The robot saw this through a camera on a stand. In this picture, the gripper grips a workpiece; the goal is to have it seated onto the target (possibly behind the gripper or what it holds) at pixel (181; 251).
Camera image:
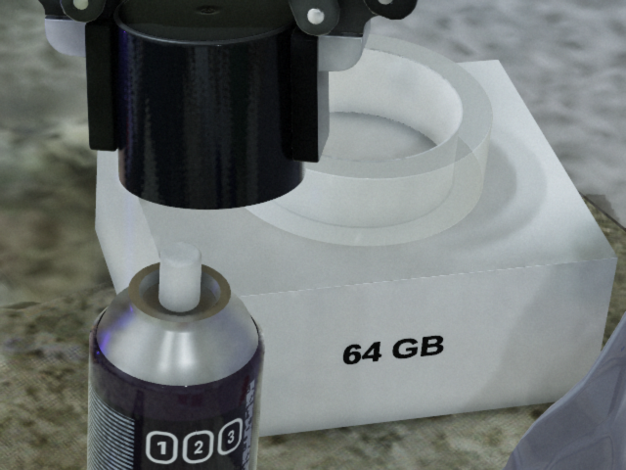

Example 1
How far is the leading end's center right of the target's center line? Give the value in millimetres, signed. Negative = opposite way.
+7
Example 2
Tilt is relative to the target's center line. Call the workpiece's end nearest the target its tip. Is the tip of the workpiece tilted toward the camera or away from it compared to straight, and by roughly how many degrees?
Toward the camera, 11.8°
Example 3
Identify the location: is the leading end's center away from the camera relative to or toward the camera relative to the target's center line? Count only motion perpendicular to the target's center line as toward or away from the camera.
toward
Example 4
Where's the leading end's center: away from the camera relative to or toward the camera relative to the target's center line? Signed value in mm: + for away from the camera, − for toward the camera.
-7
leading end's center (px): (212, 172)
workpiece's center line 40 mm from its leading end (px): (208, 36)
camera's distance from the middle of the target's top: 70.9 cm
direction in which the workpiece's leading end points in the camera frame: [0.01, 0.91, 0.41]
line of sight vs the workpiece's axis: 67.4°
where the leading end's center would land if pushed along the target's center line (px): (206, 268)
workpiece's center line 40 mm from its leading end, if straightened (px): (220, 50)
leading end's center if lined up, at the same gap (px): (187, 156)
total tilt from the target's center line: 12.7°
